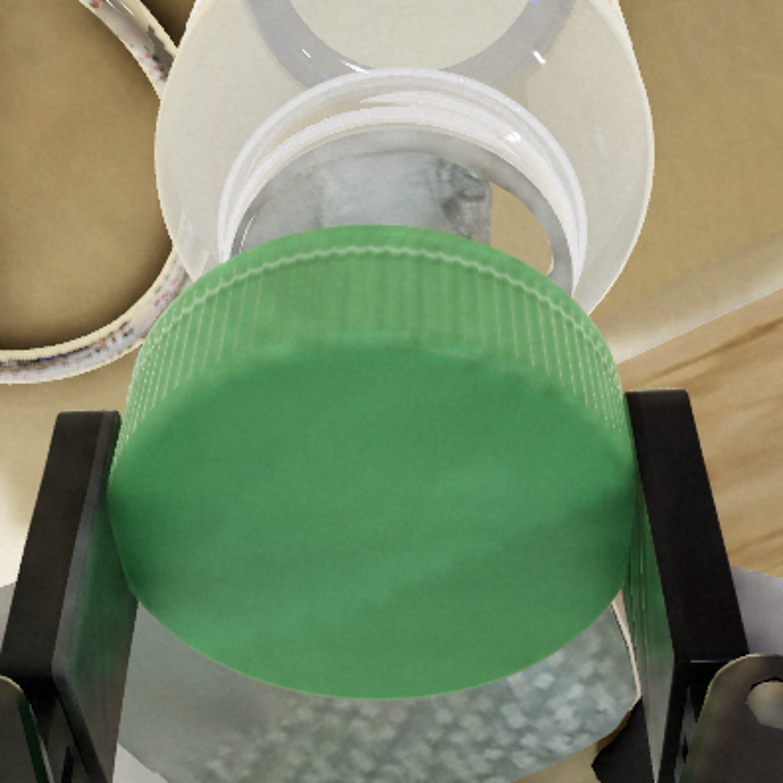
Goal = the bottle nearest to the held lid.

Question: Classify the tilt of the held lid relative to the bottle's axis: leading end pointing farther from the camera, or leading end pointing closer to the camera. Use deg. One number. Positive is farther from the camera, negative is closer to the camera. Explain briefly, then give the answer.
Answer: Leading end at x=375, y=430
10 mm back along its center line: x=374, y=489
If it were straight, that would be at x=372, y=484
The difference has a component of 5.5 px farther from the camera
At about 6.67 px/mm, that's 5.5 / 6.67 = 0.8 mm
Its rear end leans asin(0.8 / 10) = 5° that way, so its leading end points closer to the camera
Answer: -5
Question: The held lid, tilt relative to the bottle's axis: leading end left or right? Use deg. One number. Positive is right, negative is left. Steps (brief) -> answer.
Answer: Leading end at x=375, y=430
10 mm back along its center line: x=374, y=489
If it were straight, that would be at x=372, y=484
The difference has a component of 1.5 px right
At about 8.77 px/mm, that's 1.5 / 8.77 = 0.2 mm
Its rear end leans asin(0.2 / 10) = 1° that way, so its leading end points left
Answer: -1
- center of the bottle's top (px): x=399, y=290
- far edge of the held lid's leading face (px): x=370, y=589
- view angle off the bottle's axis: 32°
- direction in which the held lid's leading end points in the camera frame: [0.02, -0.69, 0.72]
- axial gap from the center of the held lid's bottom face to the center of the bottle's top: 32.9 mm
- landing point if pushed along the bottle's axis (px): x=382, y=285
